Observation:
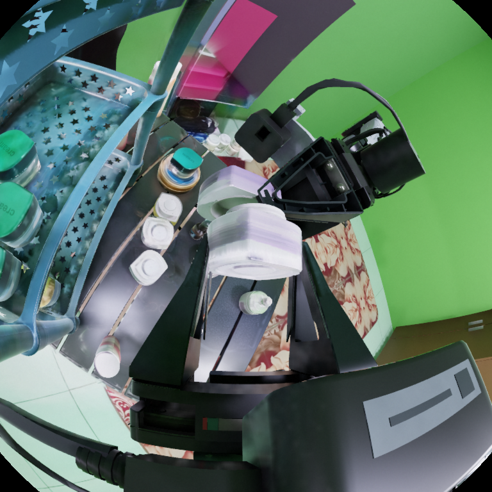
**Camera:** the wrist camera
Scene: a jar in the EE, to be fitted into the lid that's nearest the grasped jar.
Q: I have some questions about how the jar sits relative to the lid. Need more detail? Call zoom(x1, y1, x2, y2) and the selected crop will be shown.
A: zoom(170, 150, 340, 320)
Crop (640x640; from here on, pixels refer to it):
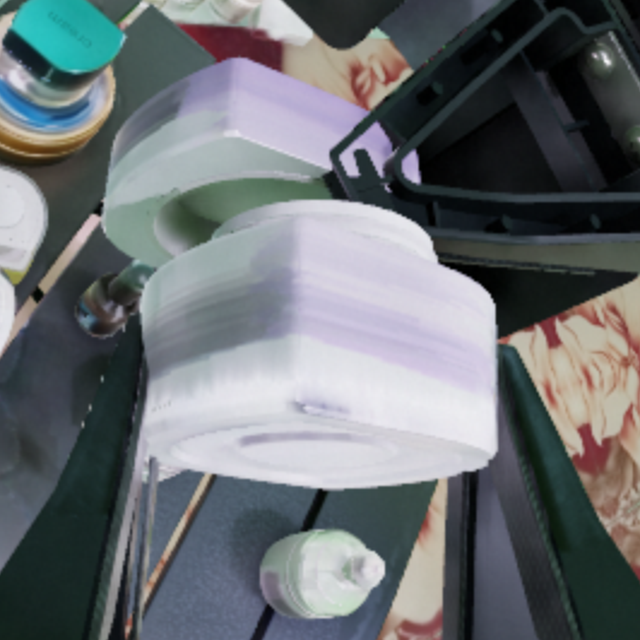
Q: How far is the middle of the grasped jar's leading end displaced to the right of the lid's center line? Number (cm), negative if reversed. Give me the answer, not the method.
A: 0.96
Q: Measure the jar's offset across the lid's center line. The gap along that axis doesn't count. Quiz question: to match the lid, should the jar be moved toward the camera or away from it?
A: Away from it
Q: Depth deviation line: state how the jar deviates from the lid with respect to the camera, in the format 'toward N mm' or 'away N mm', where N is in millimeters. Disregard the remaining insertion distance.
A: toward 8.3 mm
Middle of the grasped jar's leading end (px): [321, 252]
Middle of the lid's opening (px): [263, 235]
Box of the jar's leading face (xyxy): [209, 200, 432, 294]
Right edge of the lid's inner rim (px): [374, 236]
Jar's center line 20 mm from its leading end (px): [319, 373]
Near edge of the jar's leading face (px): [326, 199]
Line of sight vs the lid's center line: 63°
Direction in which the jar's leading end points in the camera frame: [0.03, -0.95, 0.30]
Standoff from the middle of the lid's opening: 0.72 cm
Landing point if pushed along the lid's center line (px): [321, 212]
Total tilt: 1°
